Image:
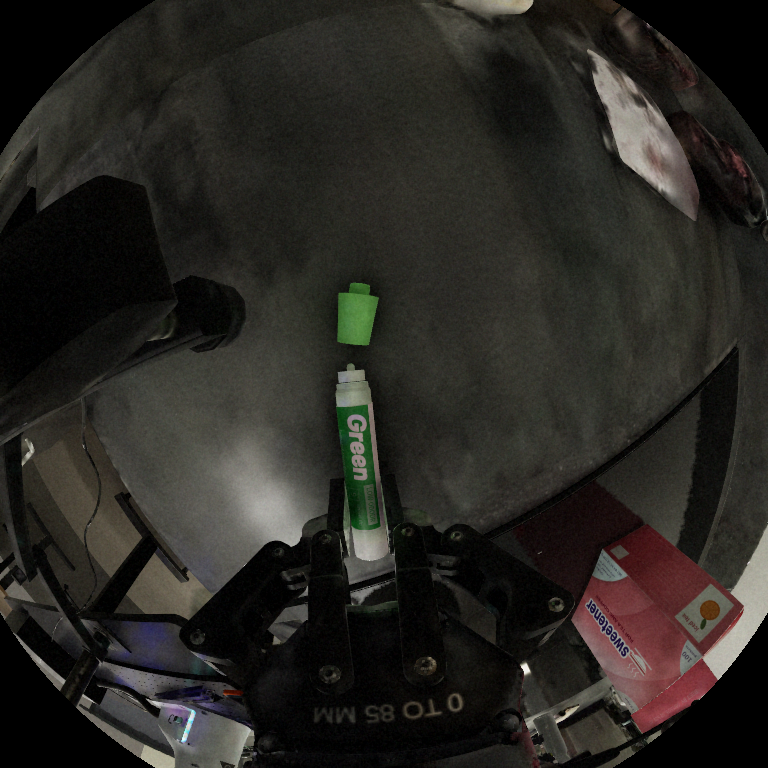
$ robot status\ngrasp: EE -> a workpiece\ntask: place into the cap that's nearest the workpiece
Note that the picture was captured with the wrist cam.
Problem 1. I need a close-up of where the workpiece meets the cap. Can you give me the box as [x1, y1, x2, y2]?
[240, 280, 400, 440]
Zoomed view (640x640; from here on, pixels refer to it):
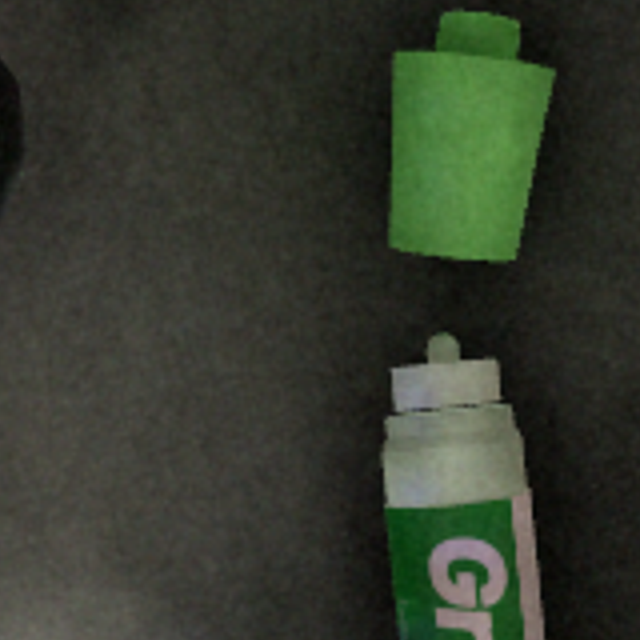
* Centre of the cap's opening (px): [452, 251]
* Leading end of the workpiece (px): [441, 332]
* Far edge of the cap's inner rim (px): [453, 246]
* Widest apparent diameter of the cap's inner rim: 116 px
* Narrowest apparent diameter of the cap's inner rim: 11 px
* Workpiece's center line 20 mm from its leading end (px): [457, 497]
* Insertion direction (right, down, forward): [0.12, -0.97, -0.21]
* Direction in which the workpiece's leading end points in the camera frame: [-0.09, -0.99, -0.04]
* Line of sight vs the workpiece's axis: 88°
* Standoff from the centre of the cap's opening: 10.0 mm
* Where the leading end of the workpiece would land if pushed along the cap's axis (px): [450, 250]

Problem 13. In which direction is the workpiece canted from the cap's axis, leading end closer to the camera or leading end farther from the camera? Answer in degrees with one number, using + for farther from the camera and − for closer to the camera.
11

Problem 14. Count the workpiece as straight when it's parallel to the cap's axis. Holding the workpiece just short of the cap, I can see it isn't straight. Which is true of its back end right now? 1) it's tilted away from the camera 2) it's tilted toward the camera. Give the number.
2

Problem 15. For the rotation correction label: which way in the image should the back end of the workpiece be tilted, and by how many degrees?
Left, 11°

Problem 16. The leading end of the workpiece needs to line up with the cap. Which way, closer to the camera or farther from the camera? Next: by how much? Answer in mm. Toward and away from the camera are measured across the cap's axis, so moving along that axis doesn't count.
Unclear from this view: probably between 13.0 mm closer and 9.0 mm farther. A closer look or another angle would help.
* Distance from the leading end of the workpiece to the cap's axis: 0.7 mm
